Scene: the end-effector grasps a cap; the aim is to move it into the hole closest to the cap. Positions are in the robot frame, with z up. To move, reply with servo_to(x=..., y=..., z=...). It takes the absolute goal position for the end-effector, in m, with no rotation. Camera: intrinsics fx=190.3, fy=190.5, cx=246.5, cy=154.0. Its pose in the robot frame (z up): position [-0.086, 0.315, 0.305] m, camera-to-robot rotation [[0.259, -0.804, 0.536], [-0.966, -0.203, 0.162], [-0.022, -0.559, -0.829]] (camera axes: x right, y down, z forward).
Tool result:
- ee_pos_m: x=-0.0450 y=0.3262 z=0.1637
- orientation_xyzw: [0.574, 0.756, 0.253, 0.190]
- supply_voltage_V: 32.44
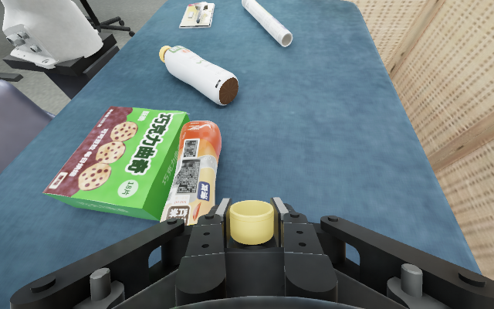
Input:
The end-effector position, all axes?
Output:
x=-0.0450 y=0.3262 z=0.1637
